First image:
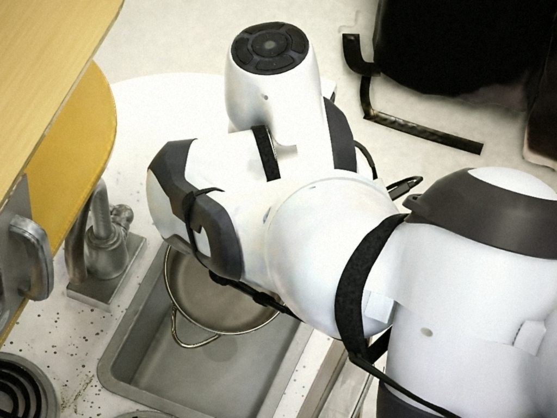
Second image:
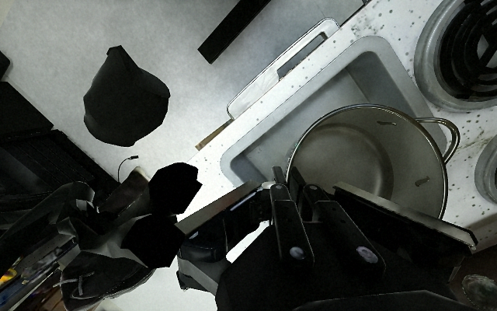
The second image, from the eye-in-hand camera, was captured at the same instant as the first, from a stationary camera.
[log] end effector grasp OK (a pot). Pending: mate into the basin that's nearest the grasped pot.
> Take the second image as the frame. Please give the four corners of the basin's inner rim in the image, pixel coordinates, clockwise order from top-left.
[225, 164], [372, 43], [438, 150], [293, 236]
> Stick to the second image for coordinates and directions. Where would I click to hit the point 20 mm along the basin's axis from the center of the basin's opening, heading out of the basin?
[329, 163]
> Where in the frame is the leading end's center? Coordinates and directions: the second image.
[331, 177]
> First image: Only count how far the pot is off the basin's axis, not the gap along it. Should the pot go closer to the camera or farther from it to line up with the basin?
Closer
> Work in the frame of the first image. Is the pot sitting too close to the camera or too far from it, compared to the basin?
Too far
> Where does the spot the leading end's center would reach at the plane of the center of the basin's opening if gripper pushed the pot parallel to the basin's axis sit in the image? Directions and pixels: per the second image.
[319, 161]
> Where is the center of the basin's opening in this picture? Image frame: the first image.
[221, 314]
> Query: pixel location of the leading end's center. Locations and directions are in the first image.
[226, 282]
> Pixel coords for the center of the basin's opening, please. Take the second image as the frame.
[325, 158]
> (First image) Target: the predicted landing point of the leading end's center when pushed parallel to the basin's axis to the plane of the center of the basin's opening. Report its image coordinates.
[225, 308]
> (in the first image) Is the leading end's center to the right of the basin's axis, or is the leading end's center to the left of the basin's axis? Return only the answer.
right
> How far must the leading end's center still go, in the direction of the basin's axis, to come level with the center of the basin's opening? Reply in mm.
50.4 mm
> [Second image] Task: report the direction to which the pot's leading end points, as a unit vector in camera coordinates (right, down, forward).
[-0.02, 0.00, 1.00]
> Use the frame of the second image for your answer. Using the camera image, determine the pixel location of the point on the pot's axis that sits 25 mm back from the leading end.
[343, 181]
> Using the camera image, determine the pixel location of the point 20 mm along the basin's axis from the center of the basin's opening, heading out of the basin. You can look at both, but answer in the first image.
[221, 304]
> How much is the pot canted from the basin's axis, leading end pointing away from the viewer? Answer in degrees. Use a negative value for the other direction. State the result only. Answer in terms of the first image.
20.1
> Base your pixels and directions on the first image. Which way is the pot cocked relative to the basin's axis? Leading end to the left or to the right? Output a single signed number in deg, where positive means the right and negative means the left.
-2.7
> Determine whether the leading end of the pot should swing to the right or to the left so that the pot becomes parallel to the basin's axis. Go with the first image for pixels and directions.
right
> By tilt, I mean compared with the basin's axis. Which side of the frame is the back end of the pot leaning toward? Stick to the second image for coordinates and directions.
Right
